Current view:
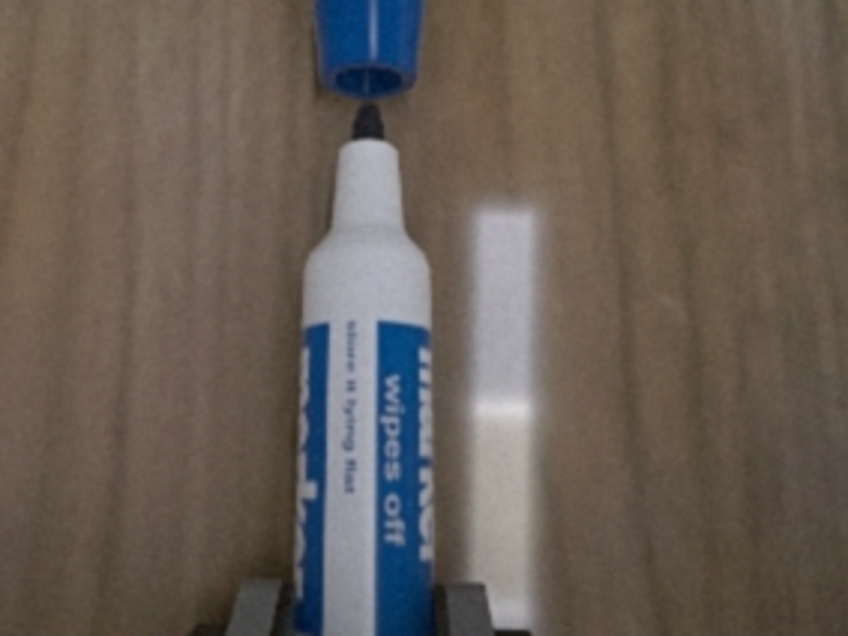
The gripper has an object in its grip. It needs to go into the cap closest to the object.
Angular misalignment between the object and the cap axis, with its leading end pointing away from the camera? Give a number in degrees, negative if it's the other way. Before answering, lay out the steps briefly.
If it were straight, the object would be seen about 69° from end-on
It's seen about 62° from end-on
Its rear end leans 69 - 62 = 7° nearer to the camera, so its leading end points further from the camera
Answer: 7
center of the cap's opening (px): (368, 81)
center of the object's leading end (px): (365, 100)
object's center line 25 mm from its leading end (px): (363, 257)
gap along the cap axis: 3.7 mm
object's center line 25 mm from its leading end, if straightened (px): (364, 262)
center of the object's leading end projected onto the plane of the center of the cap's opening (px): (365, 77)
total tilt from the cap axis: 7°
